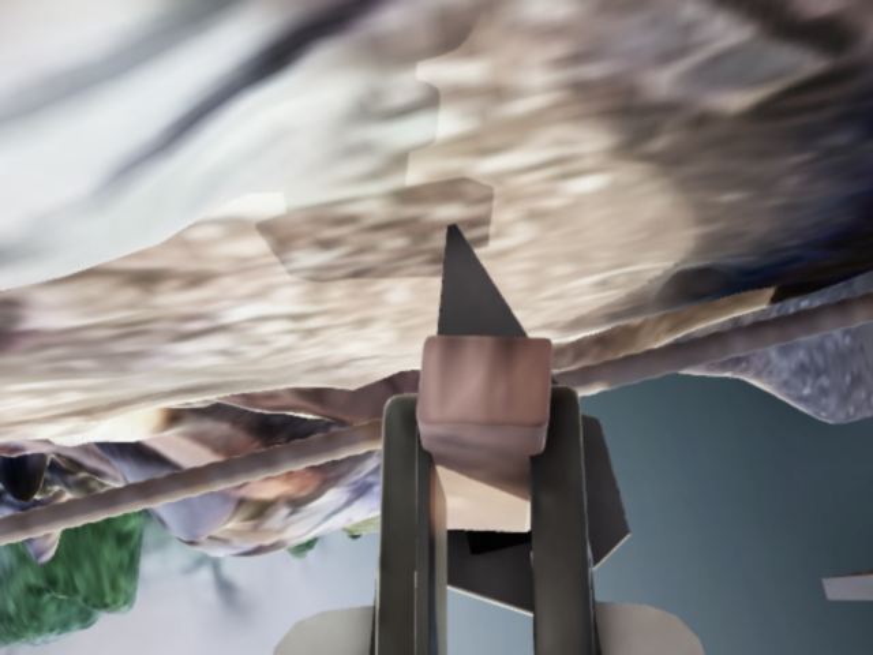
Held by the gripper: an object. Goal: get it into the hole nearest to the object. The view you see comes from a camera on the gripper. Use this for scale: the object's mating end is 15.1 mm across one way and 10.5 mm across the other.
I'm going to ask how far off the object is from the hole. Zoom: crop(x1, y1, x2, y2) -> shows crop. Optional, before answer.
crop(340, 320, 630, 610)
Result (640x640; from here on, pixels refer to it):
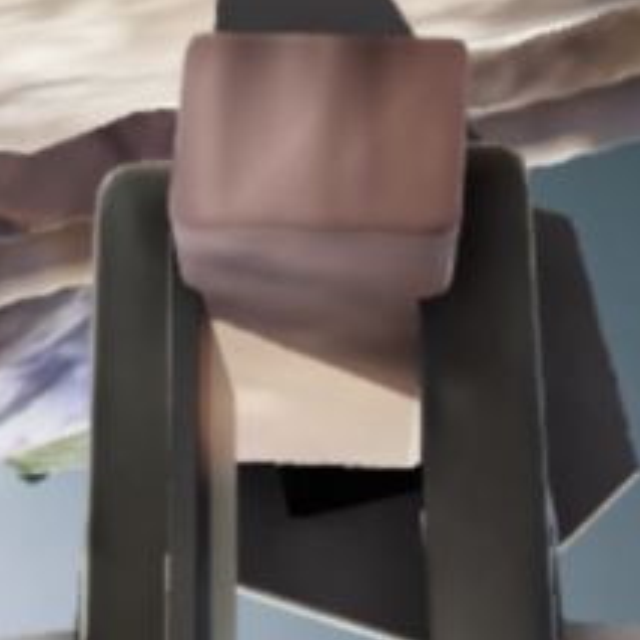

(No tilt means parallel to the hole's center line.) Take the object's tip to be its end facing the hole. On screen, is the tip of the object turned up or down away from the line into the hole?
down

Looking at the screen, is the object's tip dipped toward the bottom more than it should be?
Yes

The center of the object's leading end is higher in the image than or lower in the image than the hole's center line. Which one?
Lower

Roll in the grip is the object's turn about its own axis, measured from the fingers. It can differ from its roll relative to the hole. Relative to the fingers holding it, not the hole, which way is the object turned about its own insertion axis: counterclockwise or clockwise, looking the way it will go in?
Clockwise

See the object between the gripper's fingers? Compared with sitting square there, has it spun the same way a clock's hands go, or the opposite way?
It has spun the same way as a clock's hands, by 4°.

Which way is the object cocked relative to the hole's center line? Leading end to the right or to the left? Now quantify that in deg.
0°

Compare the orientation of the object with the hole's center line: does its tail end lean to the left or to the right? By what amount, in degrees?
0°

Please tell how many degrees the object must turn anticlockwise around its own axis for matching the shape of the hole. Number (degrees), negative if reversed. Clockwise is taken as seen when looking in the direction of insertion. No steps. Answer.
+15

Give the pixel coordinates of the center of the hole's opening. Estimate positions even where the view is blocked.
[388, 392]

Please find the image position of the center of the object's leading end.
[320, 397]

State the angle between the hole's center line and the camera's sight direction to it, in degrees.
6

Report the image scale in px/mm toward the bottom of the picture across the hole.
14.0

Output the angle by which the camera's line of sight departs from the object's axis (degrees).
14

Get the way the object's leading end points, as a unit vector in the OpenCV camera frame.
[0.06, 0.41, 0.91]

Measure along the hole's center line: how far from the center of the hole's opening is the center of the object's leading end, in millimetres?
Hard to tell when looking along the axis: probably 0 to 13 mm. A look from the side would settle it.

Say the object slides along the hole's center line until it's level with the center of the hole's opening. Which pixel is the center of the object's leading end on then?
[321, 401]

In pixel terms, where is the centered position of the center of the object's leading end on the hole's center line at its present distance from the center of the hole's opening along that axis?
[388, 388]
